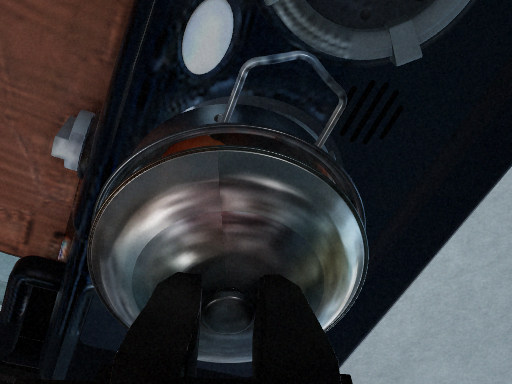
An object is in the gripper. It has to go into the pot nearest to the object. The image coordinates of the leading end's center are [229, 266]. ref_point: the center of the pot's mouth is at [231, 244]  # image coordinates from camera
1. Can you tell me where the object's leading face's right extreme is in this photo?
[365, 265]
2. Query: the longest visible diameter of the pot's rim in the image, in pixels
264
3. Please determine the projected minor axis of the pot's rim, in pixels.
201
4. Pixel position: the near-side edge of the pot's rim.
[229, 126]
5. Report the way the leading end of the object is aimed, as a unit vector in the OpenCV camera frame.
[-0.03, -0.53, 0.85]
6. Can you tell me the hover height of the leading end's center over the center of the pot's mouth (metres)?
0.0139
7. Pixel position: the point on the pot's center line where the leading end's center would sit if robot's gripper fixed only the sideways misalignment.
[231, 271]
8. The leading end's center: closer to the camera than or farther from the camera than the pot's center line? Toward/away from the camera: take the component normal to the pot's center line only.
closer
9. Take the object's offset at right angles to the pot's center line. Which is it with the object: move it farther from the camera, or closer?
Move it farther from the camera, 2.1 mm.
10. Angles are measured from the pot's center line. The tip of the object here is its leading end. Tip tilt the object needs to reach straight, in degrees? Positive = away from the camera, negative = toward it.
-3°
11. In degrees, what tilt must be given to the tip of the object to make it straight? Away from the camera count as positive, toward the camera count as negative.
-3°
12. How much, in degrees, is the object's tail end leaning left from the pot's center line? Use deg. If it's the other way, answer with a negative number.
1
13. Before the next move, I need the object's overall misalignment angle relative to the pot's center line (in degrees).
3
